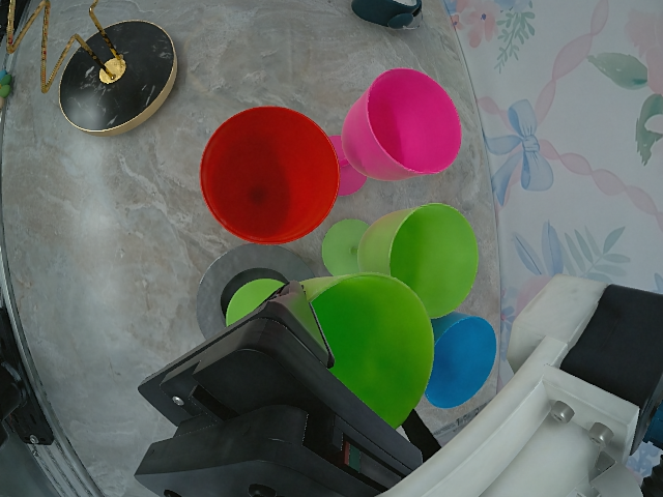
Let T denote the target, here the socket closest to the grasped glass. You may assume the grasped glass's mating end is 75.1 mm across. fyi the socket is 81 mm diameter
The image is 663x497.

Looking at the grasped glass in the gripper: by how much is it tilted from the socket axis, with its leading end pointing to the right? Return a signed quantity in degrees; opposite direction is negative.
-9
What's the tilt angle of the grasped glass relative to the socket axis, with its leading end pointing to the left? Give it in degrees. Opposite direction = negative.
9
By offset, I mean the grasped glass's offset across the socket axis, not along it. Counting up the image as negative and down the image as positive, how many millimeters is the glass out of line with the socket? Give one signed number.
+5.2 mm
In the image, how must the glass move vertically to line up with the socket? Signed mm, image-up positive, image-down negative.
+5.2 mm
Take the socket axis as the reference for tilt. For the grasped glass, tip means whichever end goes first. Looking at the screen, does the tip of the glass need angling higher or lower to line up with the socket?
Higher
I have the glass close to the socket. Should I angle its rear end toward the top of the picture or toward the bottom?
Bottom
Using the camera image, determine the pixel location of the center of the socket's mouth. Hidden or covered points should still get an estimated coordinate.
(259, 308)
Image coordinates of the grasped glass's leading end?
(266, 319)
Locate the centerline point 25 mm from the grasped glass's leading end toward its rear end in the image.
(273, 322)
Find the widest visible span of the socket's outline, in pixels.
80 px
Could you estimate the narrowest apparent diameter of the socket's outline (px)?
78 px
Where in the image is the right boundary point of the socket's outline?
(299, 306)
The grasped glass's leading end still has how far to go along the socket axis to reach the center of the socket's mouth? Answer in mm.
Unclear when looking along the axis: probably 15 to 47 mm. A look from the side would help.
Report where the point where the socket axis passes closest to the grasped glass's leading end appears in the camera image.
(262, 313)
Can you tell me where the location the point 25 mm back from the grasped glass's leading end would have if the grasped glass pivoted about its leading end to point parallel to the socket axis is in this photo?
(269, 326)
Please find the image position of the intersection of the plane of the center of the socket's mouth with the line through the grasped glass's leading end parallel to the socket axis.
(263, 313)
